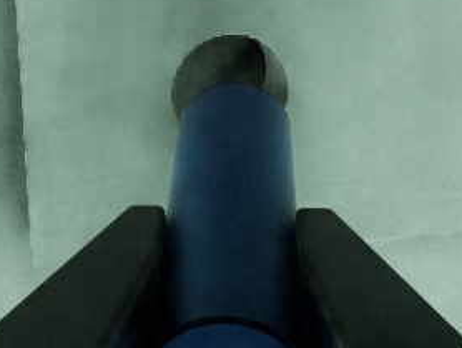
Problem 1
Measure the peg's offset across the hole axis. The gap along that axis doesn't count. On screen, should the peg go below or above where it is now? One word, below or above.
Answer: above
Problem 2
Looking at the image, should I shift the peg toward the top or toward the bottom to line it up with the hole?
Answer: Shift it toward the top of the image.
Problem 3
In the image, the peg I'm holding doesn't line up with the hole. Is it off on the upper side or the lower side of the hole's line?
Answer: lower
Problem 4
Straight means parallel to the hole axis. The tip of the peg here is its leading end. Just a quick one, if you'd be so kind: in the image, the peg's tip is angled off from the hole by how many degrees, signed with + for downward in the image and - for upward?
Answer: -13°
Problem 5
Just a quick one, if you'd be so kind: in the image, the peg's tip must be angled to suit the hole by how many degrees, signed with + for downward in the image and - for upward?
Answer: +13°
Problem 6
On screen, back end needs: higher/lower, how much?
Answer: Higher, 13°
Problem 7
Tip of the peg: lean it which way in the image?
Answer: Left
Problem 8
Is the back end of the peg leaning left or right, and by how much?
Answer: Left, 12°
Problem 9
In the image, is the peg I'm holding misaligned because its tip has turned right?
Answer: Yes
